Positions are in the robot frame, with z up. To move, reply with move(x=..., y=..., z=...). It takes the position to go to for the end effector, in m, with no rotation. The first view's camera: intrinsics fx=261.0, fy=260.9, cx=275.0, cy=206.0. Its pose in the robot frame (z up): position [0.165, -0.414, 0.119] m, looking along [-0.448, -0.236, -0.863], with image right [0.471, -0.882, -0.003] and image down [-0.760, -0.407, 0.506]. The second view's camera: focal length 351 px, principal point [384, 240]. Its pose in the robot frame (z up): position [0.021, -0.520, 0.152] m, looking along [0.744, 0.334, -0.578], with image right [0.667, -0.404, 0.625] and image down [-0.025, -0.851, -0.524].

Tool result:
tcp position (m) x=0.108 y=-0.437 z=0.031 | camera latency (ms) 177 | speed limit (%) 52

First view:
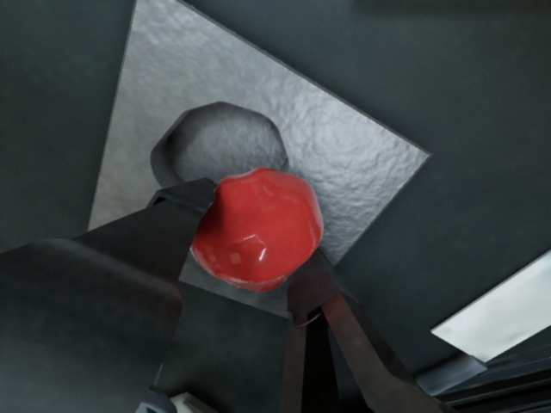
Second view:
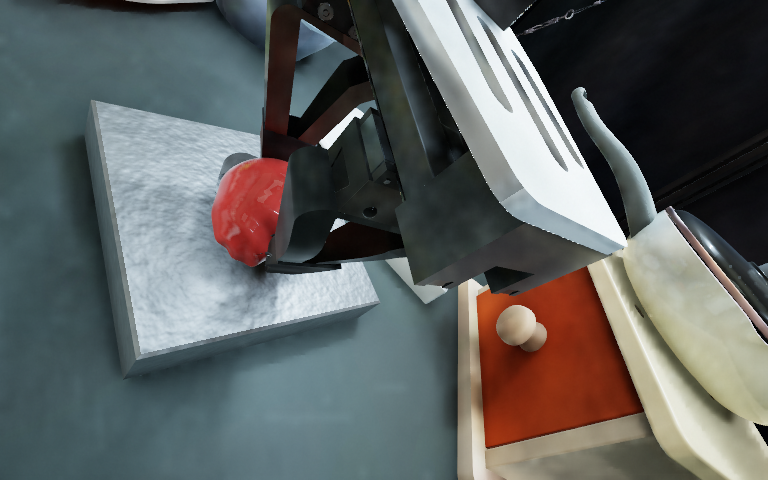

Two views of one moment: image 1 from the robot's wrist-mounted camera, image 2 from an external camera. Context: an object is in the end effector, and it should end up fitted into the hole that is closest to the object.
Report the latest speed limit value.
52%
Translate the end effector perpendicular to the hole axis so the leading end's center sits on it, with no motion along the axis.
move(x=0.120, y=-0.415, z=0.031)
